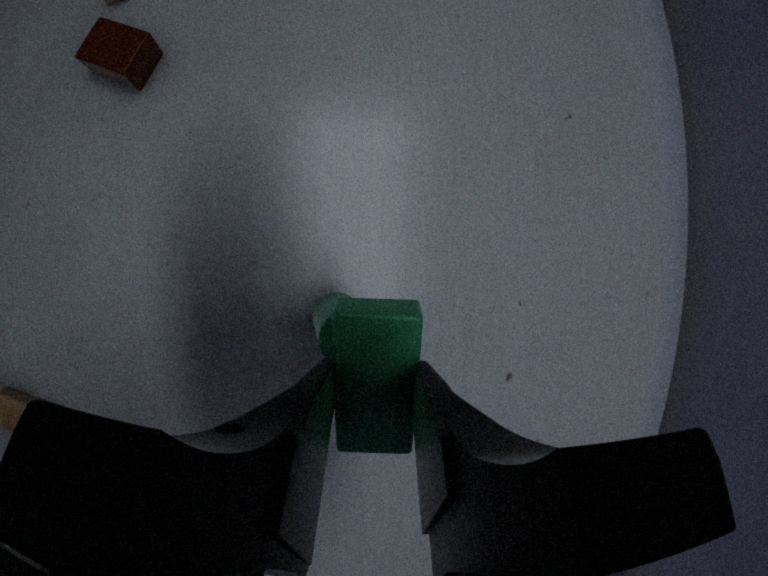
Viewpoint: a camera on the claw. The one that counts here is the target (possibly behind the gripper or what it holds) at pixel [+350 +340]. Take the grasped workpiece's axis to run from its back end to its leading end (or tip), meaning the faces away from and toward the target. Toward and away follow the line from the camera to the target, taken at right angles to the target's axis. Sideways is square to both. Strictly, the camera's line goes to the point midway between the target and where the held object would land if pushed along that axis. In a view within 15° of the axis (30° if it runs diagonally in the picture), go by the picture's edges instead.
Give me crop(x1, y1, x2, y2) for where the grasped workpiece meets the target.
crop(200, 190, 480, 470)
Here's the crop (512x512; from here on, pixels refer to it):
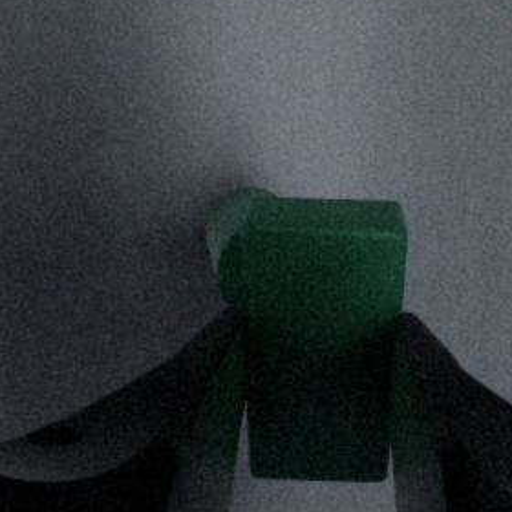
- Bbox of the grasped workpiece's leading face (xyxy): [250, 193, 402, 438]
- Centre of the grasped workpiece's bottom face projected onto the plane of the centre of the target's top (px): (291, 280)
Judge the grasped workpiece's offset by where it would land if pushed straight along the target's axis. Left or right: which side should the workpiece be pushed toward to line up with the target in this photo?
left
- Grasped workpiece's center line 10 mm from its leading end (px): (321, 354)
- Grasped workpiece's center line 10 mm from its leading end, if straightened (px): (333, 344)
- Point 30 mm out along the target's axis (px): (294, 308)
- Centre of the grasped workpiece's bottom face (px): (322, 328)
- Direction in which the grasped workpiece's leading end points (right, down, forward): [0.01, -0.33, 0.94]
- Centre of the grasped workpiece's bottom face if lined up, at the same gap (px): (302, 321)
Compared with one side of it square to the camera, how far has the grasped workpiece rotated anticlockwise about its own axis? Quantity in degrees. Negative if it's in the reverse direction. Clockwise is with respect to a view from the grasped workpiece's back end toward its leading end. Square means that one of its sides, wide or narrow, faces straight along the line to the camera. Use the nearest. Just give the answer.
1.3
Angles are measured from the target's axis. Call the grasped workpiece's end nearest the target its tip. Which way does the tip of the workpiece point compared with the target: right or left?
Right
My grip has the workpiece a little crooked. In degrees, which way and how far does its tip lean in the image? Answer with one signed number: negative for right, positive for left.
-17.6°
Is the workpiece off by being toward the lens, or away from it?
Away from the lens, 3.9 mm.
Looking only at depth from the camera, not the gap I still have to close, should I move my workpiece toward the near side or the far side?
Toward the near side.
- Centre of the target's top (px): (275, 274)
